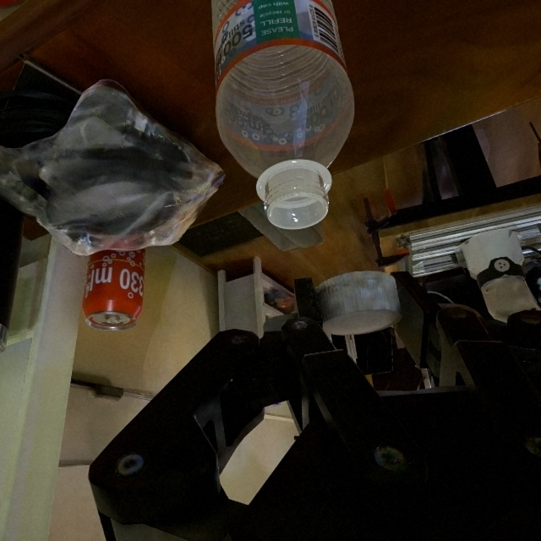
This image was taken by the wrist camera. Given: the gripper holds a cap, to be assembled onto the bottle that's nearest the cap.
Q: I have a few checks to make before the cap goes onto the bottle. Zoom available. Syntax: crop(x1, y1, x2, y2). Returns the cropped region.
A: crop(230, 120, 490, 380)
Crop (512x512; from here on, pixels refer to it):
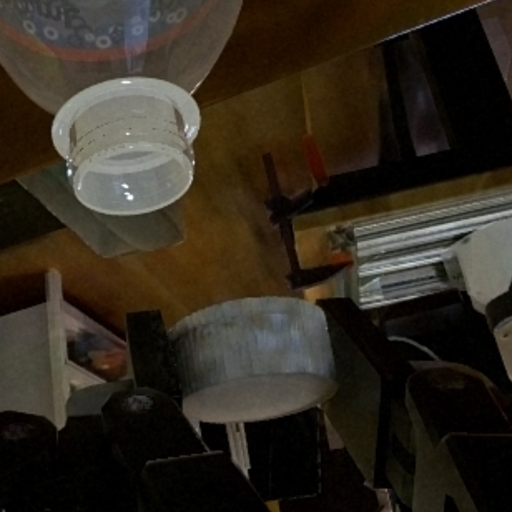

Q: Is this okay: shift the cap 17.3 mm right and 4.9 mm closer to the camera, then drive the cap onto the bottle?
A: No. That move goes the wrong way. Shift the cap 17.3 mm left and 4.9 mm closer to the camera. Then slide it straight on.

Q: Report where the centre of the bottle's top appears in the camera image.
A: [133, 183]

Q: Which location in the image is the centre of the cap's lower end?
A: [244, 328]

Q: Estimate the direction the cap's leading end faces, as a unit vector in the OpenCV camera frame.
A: [-0.08, -0.90, 0.43]

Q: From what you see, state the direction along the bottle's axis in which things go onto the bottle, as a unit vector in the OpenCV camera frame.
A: [-0.08, -0.89, 0.44]

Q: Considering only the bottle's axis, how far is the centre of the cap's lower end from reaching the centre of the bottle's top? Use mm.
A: 34.0 mm

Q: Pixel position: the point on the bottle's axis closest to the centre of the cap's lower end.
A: [152, 332]

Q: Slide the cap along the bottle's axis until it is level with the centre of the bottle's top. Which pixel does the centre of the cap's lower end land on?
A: [217, 182]
